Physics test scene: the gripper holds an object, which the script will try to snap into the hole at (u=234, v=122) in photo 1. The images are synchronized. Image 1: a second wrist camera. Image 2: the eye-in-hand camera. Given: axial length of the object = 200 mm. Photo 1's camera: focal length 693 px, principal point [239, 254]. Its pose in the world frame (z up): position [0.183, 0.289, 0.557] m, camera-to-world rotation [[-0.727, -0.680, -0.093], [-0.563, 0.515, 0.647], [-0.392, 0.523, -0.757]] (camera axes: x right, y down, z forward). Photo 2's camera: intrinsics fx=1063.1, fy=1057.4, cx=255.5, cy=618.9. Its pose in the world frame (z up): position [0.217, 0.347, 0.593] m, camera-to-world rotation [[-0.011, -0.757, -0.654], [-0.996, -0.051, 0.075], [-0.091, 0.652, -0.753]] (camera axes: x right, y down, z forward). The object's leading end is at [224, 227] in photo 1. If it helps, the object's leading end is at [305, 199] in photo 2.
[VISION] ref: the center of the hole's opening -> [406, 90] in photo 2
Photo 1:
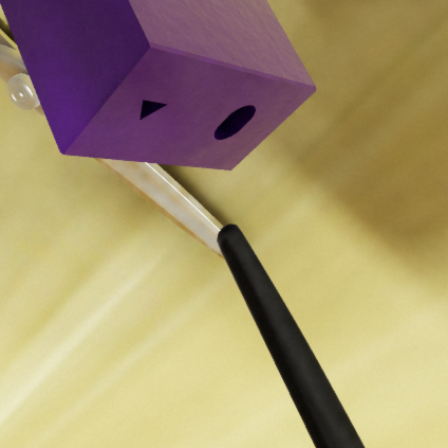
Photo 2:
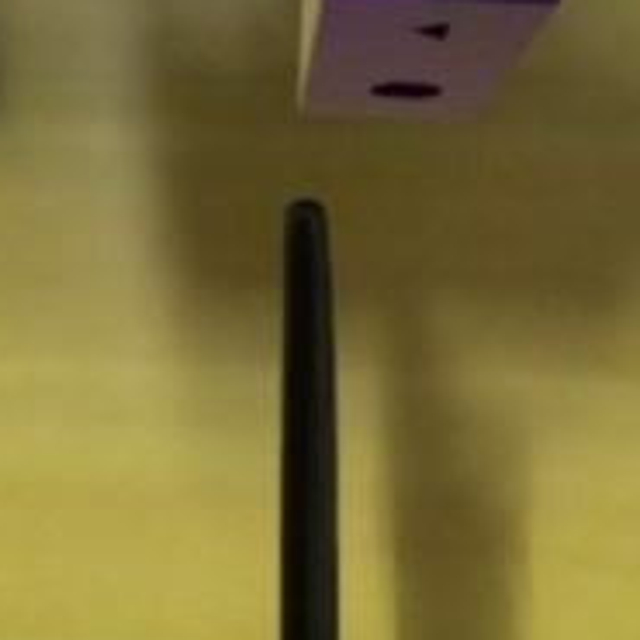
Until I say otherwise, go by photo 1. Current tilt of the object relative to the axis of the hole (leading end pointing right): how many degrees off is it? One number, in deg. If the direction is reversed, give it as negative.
-2

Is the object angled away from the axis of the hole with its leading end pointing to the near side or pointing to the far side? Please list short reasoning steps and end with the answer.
If it were straight, the object would be seen about 69° from end-on
It's seen about 66° from end-on
Its back end leans 69 - 66 = 3° to the near side, so its leading end points to the far side
So: Far side

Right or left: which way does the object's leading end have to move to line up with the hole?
Right

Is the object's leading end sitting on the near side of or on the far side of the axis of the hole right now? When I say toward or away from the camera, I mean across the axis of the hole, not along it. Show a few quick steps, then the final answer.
Photo 1: leading end at [224, 227], hole at [234, 122]
Photo 2: leading end at [305, 199], hole at [406, 90]
Let g be the gap along the axis, d the offset away from photo 1's camera, and s the offset to the right in photo 1
s ≈ -7.9 mm
In photo 1 it looks 12.3 mm out along the axis: 0.88 g + 0.48 d + 0.02 s = 12.3
In photo 2 it looks -9.8 mm across the axis (right is positive): -0.68 d + 0.73 s = -9.8
Solving: g = 10.9 mm, d = 5.9 mm
So: Far side
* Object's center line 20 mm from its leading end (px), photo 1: [288, 350]
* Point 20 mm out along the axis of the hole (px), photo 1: [297, 244]
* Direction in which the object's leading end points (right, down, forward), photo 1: [-0.44, -0.82, 0.37]
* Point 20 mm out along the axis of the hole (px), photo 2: [394, 291]
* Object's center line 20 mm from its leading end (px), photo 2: [307, 393]
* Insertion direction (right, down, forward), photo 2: [0.04, -0.99, -0.16]
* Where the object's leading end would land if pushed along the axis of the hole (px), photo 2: [310, 87]
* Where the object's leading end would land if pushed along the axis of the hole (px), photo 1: [194, 164]
